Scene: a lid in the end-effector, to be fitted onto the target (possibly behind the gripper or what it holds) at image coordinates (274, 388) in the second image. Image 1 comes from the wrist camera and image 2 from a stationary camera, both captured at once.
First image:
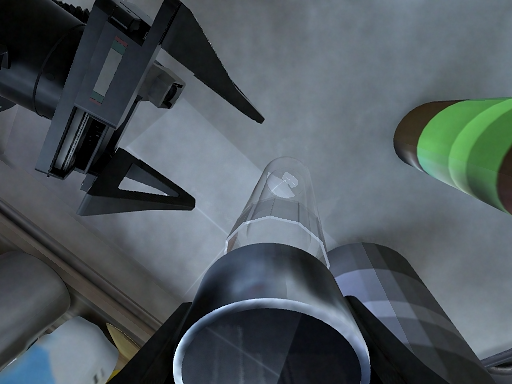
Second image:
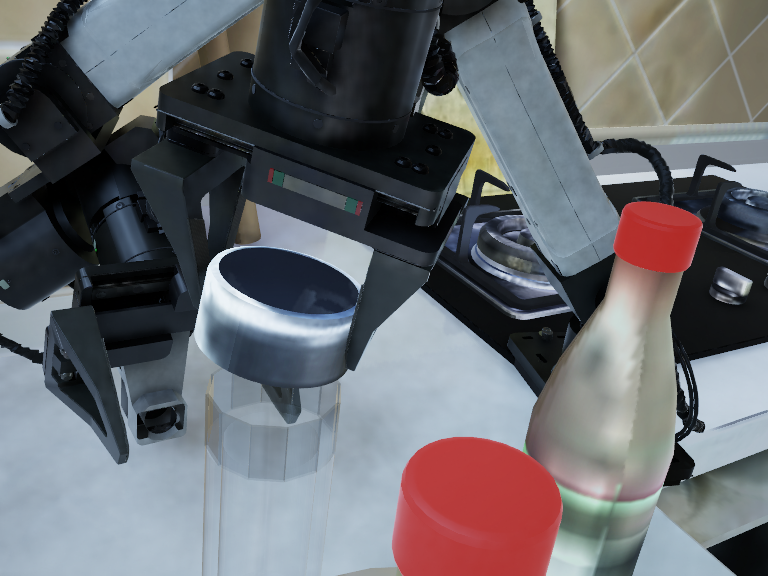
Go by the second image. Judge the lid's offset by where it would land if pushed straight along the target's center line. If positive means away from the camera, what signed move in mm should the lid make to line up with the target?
+4.0 mm
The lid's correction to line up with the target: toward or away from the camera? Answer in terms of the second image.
Away
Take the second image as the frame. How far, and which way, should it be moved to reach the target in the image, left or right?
1.7 mm right
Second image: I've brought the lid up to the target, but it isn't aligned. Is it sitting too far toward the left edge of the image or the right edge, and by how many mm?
The left edge, 1.7 mm
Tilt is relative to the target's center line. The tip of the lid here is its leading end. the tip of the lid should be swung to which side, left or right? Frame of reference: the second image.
right
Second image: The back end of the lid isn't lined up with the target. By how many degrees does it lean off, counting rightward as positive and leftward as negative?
+9°
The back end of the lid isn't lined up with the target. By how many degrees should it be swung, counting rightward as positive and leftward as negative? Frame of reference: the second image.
-9°
